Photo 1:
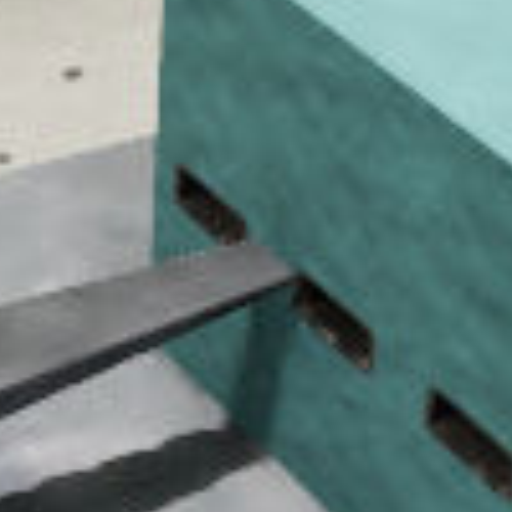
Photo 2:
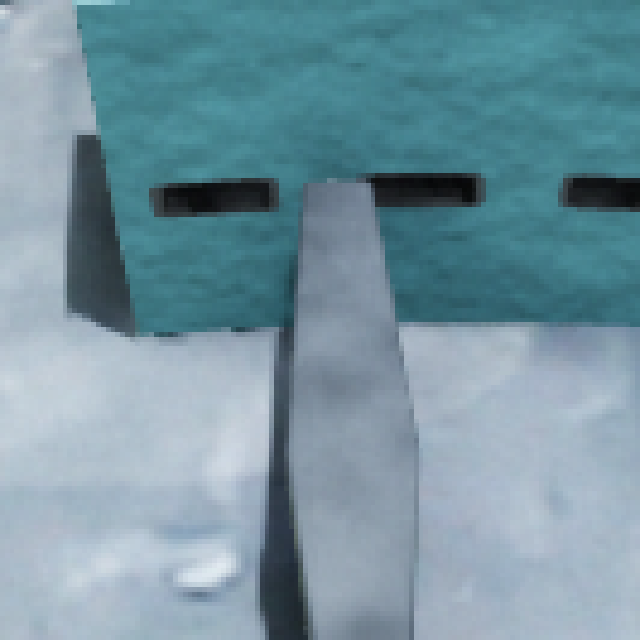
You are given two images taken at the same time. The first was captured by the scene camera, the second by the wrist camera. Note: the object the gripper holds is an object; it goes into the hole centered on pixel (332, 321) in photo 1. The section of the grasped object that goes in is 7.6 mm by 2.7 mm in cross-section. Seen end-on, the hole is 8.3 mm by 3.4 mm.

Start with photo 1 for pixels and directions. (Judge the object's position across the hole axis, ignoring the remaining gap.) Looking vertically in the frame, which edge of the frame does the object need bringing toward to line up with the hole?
The bottom edge
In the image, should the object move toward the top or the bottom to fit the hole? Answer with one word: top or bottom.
bottom
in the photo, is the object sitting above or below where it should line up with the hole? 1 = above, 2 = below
1
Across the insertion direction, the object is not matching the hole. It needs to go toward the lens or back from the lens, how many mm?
Toward the lens, 3 mm.
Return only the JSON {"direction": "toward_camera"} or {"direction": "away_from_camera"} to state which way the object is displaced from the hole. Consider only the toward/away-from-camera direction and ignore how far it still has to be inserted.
{"direction": "away_from_camera"}
